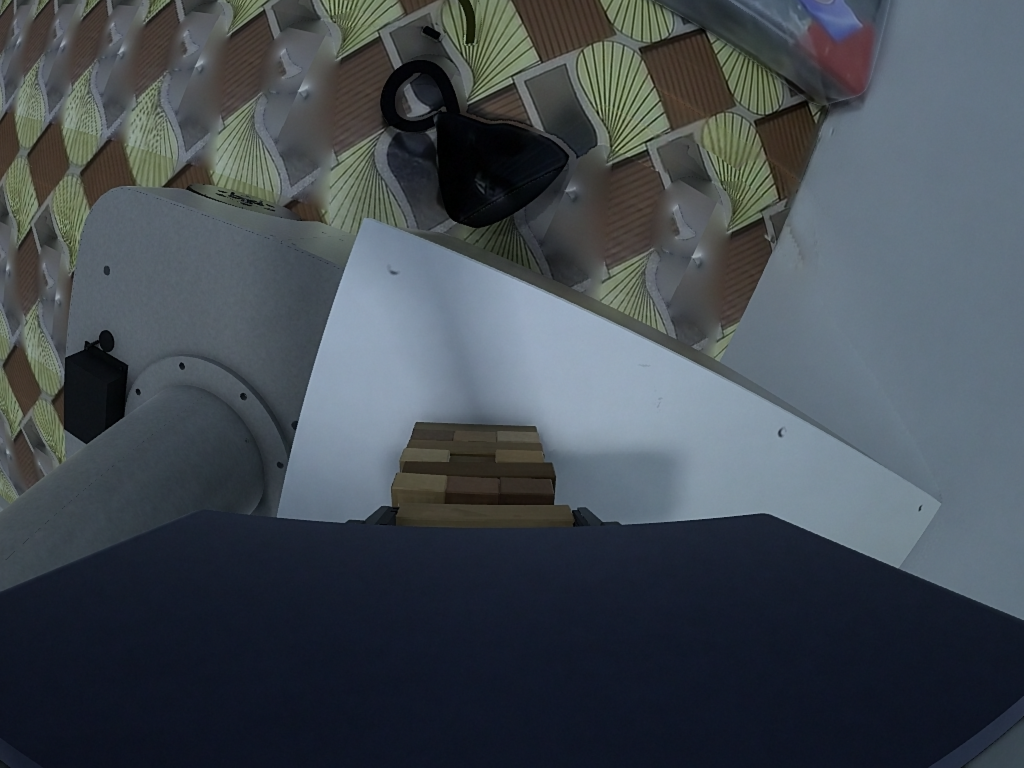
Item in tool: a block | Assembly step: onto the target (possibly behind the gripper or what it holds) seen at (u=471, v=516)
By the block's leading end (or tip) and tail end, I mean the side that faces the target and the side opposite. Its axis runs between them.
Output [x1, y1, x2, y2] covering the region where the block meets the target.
[360, 410, 590, 640]
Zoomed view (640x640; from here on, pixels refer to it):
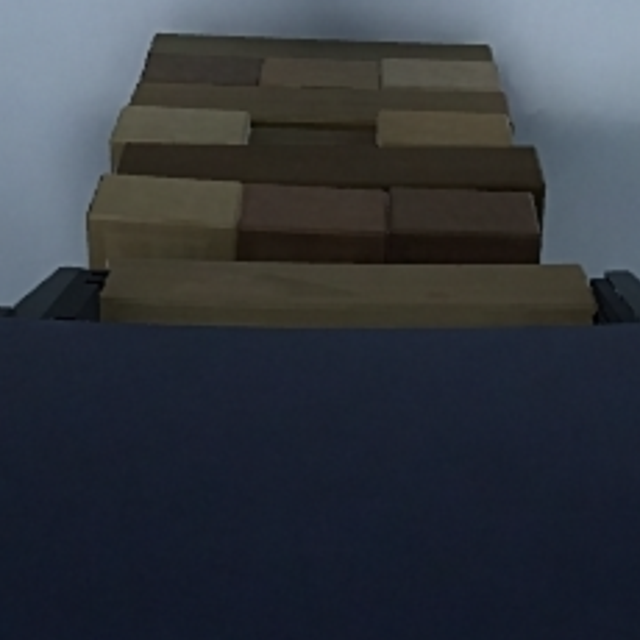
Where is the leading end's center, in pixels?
(344, 330)
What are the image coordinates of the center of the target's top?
(310, 295)
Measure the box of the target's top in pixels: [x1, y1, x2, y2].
[233, 226, 390, 359]
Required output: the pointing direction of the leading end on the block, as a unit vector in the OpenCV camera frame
[-0.05, -0.20, 0.98]
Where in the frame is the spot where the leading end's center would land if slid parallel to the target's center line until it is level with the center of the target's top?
(345, 300)
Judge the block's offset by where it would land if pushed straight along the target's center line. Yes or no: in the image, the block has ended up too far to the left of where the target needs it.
No
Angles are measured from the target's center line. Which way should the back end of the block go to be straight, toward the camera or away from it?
Away from the camera, by 6.7°.
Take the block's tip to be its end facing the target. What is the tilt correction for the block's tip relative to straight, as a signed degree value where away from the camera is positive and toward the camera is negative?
-6.7°
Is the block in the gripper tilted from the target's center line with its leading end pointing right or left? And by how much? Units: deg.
0.0°
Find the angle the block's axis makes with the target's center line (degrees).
6.7°
